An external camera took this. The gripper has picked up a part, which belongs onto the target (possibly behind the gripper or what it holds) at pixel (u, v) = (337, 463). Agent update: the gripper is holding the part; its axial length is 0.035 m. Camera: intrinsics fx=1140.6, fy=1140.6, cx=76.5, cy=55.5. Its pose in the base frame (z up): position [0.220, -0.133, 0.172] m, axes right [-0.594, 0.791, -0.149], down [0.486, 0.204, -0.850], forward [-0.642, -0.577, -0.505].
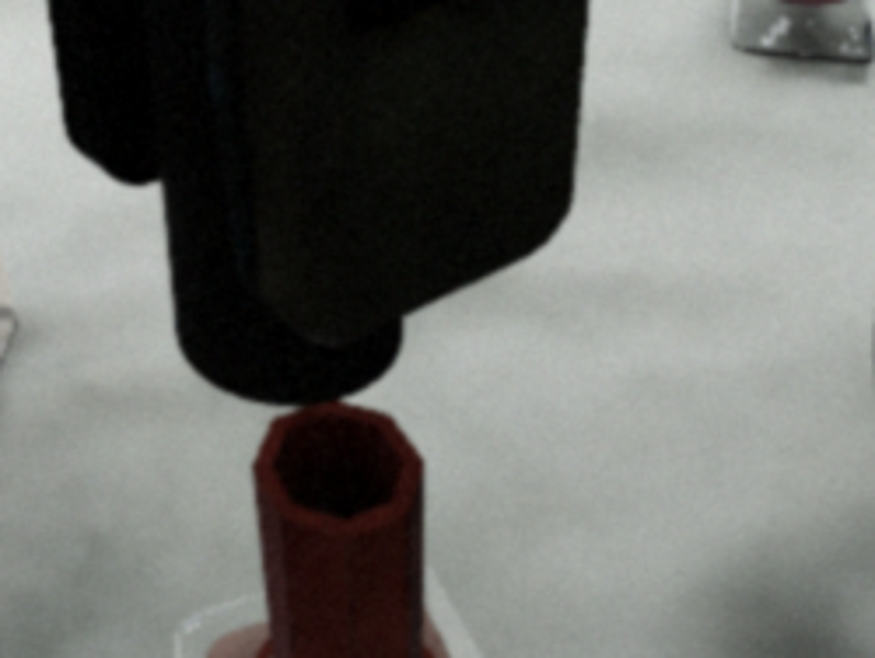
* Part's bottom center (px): [287, 327]
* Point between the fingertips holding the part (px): [293, 193]
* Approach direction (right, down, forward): [0.15, 0.85, 0.51]
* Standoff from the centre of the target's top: 9.7 mm
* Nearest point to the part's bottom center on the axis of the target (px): [332, 373]
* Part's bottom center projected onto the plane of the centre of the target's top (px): [294, 416]
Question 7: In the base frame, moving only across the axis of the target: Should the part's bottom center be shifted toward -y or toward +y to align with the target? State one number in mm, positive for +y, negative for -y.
+4.9
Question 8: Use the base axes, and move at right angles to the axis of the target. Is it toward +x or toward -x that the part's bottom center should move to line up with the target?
+x
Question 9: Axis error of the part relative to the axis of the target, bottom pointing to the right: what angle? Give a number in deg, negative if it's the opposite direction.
-2
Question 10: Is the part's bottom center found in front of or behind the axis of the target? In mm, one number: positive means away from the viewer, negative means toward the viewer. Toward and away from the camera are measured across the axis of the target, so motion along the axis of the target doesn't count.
+4.6
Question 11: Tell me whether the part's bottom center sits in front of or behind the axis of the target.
Behind
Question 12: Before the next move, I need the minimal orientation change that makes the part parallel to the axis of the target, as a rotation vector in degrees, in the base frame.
[-1, 4, 0]
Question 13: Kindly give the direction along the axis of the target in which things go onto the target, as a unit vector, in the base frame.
[0.00, 0.00, -1.00]
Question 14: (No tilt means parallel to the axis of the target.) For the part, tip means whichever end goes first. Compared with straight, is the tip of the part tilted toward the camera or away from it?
The tip is tilted 4° toward the camera.
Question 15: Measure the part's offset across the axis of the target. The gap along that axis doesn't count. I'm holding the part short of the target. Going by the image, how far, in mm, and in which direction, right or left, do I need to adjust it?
3.1 mm, right
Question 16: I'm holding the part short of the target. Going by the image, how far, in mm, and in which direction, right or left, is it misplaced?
3.1 mm, left
